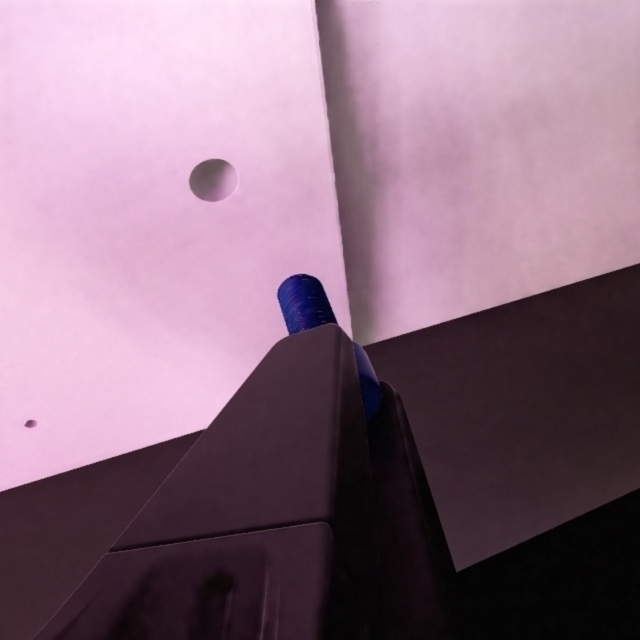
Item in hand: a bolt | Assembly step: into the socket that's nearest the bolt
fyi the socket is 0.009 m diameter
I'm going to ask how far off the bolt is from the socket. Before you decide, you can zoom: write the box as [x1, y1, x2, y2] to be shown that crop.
[130, 100, 420, 390]
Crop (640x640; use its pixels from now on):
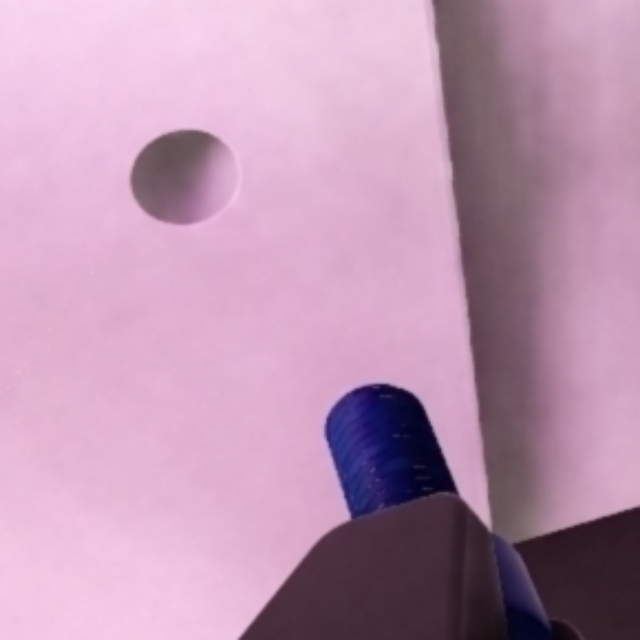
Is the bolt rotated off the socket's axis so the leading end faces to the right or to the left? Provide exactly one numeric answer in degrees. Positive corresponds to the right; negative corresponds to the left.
1
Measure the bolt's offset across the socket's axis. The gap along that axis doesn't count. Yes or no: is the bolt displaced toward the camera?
No
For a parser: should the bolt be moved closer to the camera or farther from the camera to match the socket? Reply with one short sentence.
It should be moved closer to the camera.
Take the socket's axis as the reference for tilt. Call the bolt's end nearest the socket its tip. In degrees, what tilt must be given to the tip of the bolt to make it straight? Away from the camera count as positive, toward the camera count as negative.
-7°
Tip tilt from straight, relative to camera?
7° away from the camera.
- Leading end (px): [375, 422]
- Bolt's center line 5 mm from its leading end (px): [388, 459]
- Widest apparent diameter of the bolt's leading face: 103 px
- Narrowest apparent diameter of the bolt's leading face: 81 px
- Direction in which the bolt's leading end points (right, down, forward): [-0.23, -0.61, 0.76]
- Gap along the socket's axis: 21.8 mm
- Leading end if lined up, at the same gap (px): [234, 339]
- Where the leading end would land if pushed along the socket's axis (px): [314, 265]
